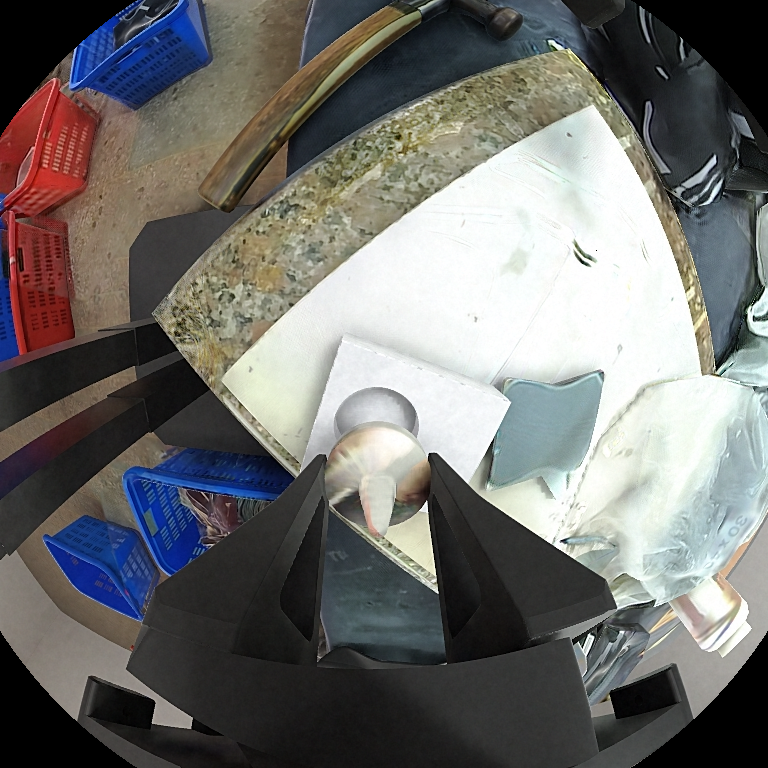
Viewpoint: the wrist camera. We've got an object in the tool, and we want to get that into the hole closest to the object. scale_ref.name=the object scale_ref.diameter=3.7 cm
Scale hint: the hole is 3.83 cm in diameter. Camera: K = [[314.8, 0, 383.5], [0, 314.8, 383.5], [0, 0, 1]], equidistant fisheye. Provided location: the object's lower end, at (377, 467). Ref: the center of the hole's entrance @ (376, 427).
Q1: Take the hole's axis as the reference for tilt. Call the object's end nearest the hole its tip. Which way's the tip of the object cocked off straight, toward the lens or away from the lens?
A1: Away
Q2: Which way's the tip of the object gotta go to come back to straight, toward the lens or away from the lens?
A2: Toward
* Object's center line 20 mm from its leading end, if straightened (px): (378, 500)
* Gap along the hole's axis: 27.0 mm
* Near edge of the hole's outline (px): (374, 387)
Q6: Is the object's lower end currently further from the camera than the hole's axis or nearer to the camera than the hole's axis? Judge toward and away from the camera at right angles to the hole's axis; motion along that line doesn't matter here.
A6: Further
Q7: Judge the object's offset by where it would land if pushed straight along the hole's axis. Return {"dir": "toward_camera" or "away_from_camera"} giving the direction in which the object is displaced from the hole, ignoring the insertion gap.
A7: {"dir": "away_from_camera"}
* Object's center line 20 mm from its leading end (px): (377, 493)
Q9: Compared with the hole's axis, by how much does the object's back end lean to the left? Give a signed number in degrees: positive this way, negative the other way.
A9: 1
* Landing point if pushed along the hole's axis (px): (376, 435)
